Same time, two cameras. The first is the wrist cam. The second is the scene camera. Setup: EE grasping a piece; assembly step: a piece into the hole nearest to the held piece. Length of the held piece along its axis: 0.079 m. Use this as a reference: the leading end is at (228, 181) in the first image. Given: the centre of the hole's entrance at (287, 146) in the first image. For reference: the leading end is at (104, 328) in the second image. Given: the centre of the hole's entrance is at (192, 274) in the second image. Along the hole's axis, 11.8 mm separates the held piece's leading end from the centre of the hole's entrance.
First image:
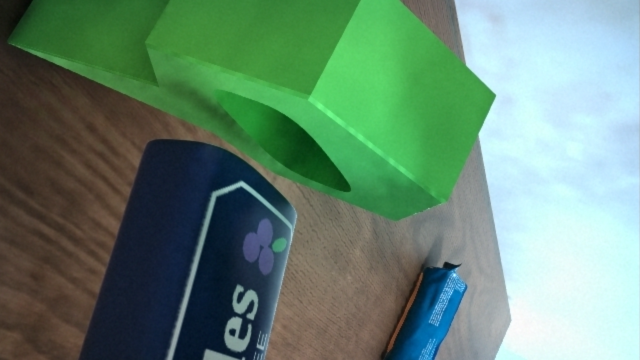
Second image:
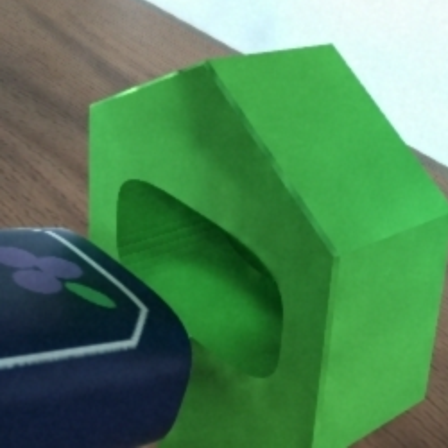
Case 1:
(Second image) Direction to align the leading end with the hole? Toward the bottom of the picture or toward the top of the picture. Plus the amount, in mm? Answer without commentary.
up, 3.2 mm

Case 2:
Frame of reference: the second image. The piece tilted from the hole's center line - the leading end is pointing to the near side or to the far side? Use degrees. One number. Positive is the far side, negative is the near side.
9

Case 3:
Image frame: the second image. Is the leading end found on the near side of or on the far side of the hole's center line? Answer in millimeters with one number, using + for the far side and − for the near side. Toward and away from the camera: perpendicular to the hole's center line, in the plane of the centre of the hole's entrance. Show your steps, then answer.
The second image: leading end at (104, 328), hole at (192, 274)
The first image: leading end at (228, 181), hole at (287, 146)
Let g be the gap along the axis, d the offset away from the second image's camera, and s the offset downward in the second image
s ≈ 3.2 mm
In the second image it looks 13.3 mm out along the axis: 0.87 g + 0.48 d - 0.01 s = 13.3
In the first image it looks -7.0 mm across the axis (right is positive): -0.93 d - 0.37 s = -7.0
Solving: g = 11.9 mm, d = 6.3 mm
=> 6.3

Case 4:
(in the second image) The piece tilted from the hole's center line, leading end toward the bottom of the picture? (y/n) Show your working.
Leading end at (104, 328)
10 mm back along its center line: (34, 338)
If it were straight, that would be at (31, 355)
The difference has a component of 15.9 px toward the top of the picture
At about 7.33 px/mm, that's 15.9 / 7.33 = 2.2 mm
Its tail end leans asin(2.2 / 10) = 13° that way, so its leading end points toward the bottom of the picture
=> yes
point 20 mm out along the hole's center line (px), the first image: (240, 234)
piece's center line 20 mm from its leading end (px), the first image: (202, 279)
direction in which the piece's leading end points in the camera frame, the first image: [0.20, -0.93, 0.32]
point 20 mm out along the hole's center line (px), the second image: (56, 322)
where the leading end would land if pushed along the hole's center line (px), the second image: (179, 301)
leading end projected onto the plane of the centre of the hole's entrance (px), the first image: (256, 130)
